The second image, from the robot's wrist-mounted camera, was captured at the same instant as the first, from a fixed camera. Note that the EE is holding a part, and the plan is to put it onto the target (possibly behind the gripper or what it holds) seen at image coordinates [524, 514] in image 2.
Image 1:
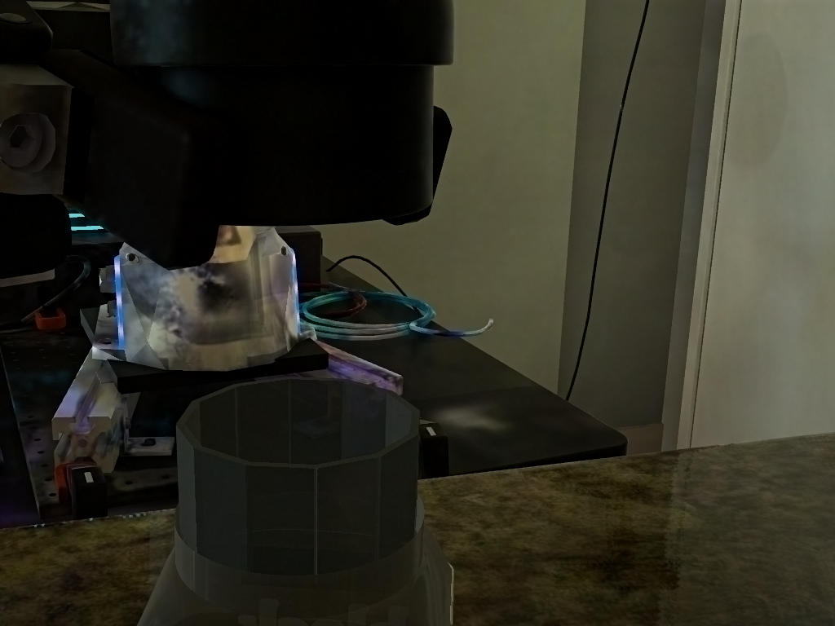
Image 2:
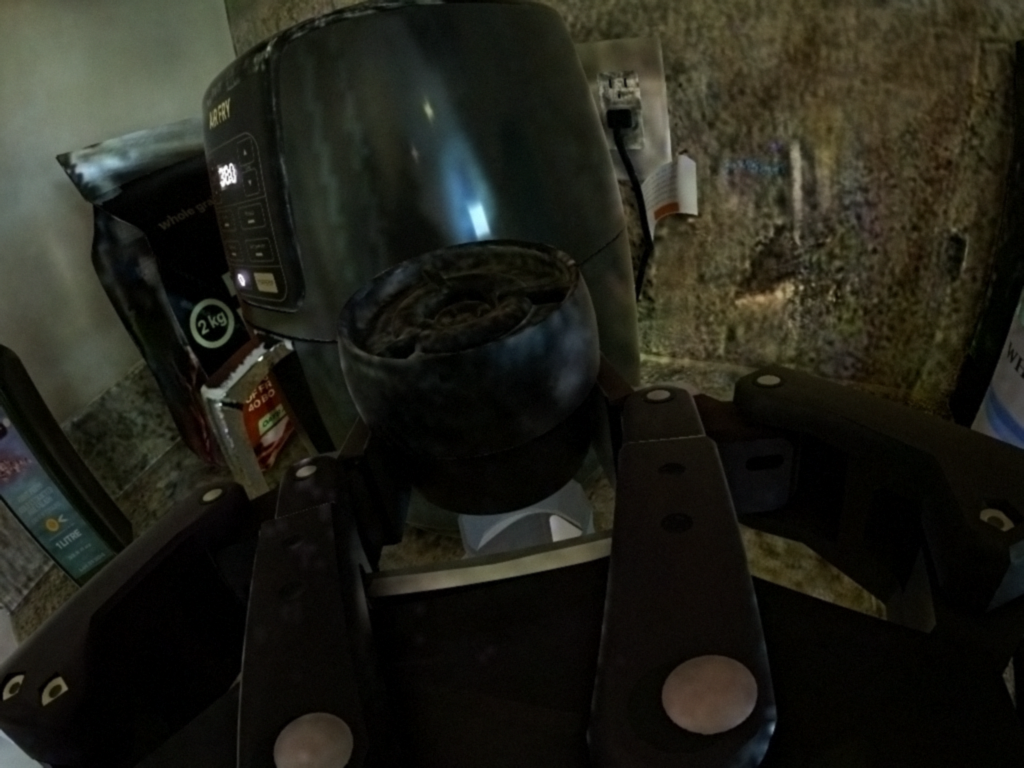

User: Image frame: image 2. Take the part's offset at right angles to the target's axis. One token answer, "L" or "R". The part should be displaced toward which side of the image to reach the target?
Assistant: R

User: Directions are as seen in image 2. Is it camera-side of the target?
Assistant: Yes.

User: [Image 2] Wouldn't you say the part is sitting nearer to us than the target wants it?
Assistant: Yes

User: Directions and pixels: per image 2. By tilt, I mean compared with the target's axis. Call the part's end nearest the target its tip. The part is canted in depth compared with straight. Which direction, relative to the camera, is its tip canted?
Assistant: Away from the camera

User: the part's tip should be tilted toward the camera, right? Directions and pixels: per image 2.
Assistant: yes
